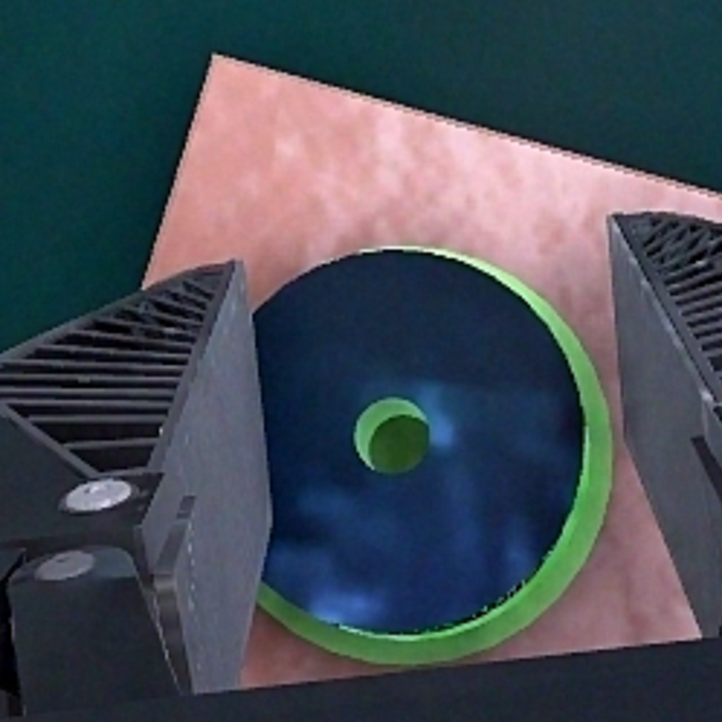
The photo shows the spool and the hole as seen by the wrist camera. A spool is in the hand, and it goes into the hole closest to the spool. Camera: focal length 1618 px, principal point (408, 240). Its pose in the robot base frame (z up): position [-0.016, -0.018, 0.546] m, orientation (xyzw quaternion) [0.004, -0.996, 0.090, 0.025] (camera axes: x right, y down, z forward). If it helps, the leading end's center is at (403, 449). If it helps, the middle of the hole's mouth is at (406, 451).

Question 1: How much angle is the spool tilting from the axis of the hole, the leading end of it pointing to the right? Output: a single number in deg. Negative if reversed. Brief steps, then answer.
Leading end at (403, 449)
10 mm back along its center line: (395, 440)
If it were straight, that would be at (407, 444)
The difference has a component of 11.8 px to the left
At about 9.23 px/mm, that's 11.8 / 9.23 = 1.3 mm
Its top leans asin(1.3 / 10) = 7° that way, so its leading end points to the right
Answer: 7
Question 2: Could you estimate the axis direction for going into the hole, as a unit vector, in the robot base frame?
[0.00, 0.00, -1.00]
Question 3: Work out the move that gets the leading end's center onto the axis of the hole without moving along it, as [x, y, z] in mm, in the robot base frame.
[-0.6, -0.1, 0.0]
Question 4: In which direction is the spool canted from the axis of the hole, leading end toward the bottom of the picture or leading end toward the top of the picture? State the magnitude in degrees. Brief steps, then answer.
Leading end at (403, 449)
10 mm back along its center line: (395, 440)
If it were straight, that would be at (407, 444)
The difference has a component of 4.7 px toward the top of the picture
At about 9.3 px/mm, that's 4.7 / 9.3 = 0.5 mm
Its top leans asin(0.5 / 10) = 3° that way, so its leading end points toward the bottom of the picture
Answer: down, 3°
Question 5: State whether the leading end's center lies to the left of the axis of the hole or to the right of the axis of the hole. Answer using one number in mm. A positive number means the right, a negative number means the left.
-0.6
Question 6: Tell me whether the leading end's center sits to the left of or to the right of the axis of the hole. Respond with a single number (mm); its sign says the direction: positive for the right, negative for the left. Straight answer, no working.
-0.6
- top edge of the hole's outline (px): (406, 268)
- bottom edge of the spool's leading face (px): (402, 632)
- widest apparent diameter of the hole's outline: 372 px
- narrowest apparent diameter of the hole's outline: 365 px
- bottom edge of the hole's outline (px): (406, 640)
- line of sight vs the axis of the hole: 4°
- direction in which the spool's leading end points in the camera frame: [0.08, 0.23, 0.97]
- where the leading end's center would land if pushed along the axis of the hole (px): (401, 452)
